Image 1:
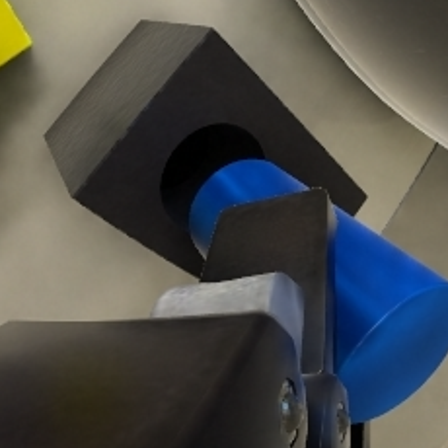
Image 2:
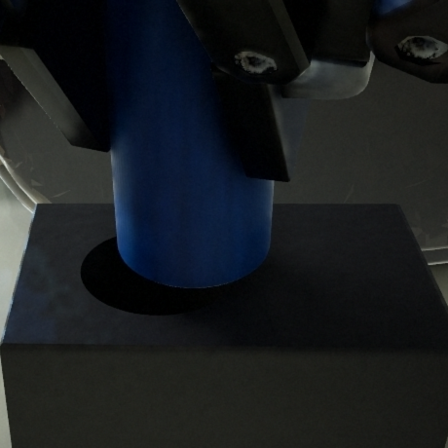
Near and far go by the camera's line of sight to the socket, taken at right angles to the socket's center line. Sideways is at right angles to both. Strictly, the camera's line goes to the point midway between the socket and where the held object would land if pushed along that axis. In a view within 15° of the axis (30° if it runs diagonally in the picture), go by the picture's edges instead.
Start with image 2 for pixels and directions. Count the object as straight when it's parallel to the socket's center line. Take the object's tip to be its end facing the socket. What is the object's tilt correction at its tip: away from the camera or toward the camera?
The tip needs 4.2° toward the camera.
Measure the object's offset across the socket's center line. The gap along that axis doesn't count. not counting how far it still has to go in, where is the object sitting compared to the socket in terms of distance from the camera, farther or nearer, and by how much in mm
nearer, 2 mm
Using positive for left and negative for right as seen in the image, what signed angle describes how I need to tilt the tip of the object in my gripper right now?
1.8°
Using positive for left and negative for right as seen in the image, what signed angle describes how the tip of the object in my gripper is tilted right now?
-1.8°
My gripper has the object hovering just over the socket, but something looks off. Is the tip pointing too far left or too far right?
Too far right.
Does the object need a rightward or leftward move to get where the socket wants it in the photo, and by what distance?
Leftward, 7 mm
